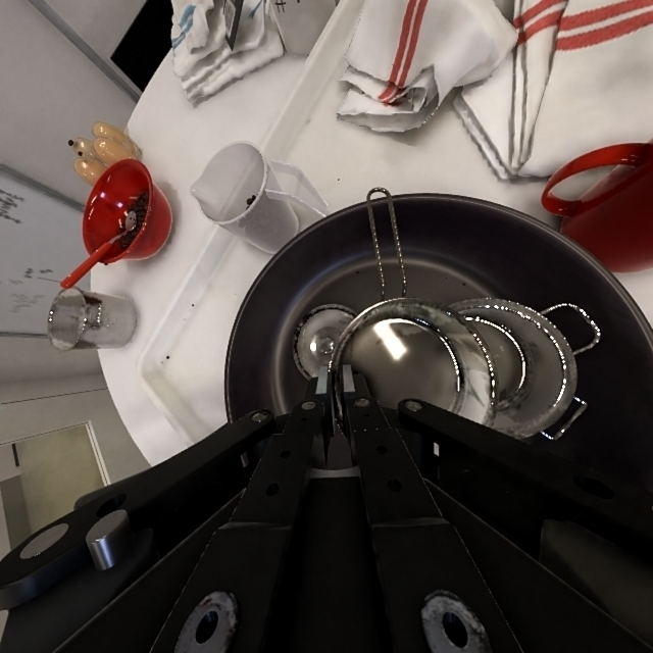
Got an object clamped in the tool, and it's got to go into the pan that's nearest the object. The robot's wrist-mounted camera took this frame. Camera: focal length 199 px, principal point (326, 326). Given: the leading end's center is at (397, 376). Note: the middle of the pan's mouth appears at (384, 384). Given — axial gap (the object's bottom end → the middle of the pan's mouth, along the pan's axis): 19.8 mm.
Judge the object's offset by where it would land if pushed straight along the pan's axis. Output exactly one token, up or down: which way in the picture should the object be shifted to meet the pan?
down
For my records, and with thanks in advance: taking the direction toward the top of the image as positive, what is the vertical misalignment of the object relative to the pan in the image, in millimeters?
+9.6 mm
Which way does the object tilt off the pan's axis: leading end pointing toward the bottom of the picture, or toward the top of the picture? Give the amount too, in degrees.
down, 2 deg
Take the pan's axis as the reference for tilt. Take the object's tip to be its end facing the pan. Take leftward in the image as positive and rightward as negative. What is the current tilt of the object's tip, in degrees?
20°
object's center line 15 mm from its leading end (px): (407, 379)
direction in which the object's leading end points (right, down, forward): [-0.04, 0.12, 0.99]
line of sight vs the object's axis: 23 deg
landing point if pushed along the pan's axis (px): (396, 372)
